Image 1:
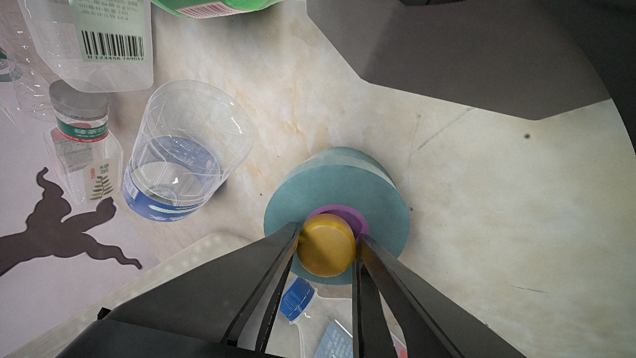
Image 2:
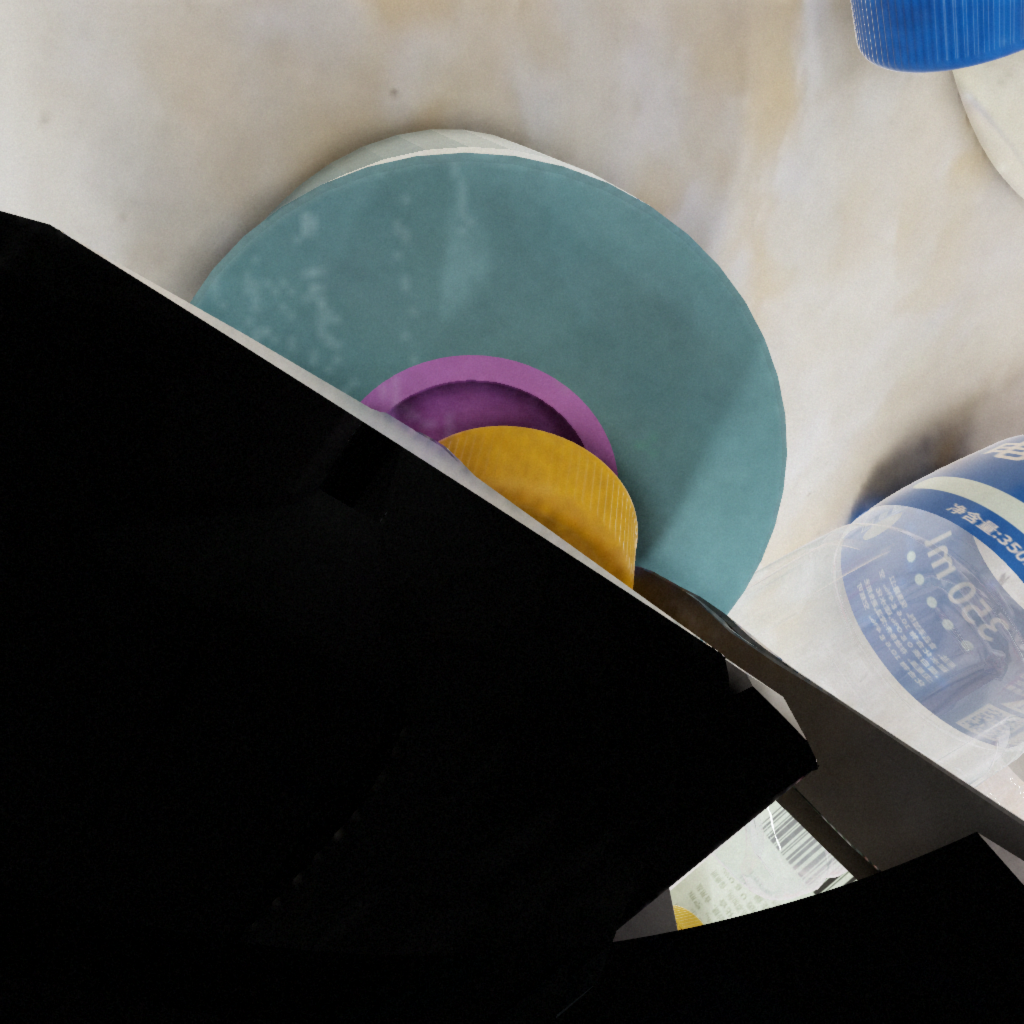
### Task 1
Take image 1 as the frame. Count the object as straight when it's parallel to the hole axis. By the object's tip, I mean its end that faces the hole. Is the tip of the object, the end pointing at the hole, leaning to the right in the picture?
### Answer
No
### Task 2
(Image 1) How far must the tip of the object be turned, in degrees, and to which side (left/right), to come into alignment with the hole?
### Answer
3.7 degrees, right
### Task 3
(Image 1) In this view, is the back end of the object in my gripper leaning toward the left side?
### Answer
No
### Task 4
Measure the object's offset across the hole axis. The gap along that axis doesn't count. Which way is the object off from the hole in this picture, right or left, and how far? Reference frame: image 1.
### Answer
Left, 5.3 mm
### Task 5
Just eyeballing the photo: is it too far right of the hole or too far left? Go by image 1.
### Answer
It's too far left.
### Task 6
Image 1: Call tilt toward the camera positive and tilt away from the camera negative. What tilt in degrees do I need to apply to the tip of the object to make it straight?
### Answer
+15.4°
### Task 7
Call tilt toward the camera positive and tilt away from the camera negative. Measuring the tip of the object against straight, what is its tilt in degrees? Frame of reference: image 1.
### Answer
-15.4°
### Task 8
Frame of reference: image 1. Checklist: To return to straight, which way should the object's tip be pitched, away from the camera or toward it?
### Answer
The tip should be pitched 15.4° toward the camera.
